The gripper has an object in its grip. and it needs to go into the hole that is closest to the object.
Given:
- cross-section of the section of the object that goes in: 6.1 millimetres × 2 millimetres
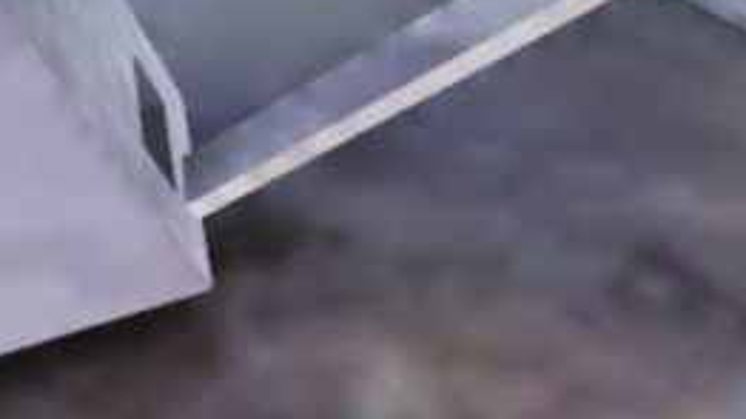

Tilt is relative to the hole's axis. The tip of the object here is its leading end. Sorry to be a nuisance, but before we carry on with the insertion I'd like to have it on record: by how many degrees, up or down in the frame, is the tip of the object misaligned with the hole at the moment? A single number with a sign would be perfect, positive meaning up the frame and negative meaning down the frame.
-9°
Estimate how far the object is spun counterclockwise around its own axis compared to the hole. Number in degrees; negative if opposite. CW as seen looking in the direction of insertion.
-8
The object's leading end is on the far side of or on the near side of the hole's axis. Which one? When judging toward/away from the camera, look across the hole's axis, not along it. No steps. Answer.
near side
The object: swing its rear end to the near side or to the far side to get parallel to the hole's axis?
far side
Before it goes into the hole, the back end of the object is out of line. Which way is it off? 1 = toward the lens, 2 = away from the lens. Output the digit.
1
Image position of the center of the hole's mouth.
[154, 122]
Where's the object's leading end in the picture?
[190, 187]
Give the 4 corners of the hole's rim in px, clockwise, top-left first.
[131, 50], [163, 102], [177, 194], [143, 146]
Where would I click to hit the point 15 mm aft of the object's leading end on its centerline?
[348, 101]
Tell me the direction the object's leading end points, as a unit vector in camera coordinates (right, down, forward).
[-0.80, 0.40, 0.45]
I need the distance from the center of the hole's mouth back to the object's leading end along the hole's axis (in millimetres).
2.6 mm
